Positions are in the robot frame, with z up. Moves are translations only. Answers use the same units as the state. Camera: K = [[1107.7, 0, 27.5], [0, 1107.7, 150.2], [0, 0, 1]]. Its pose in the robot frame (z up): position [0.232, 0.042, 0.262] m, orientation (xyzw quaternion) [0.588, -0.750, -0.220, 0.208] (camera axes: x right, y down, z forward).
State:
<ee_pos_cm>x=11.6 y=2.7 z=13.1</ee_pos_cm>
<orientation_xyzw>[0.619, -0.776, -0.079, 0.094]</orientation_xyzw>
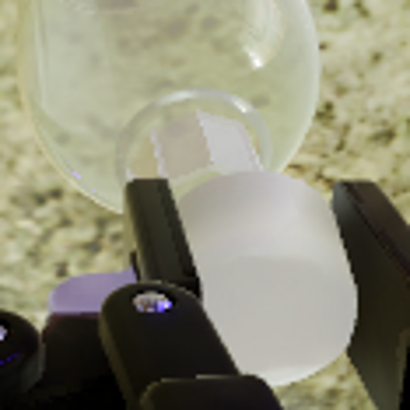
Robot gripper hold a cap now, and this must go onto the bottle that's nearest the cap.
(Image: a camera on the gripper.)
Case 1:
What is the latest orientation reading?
[0.619, -0.776, -0.079, 0.094]
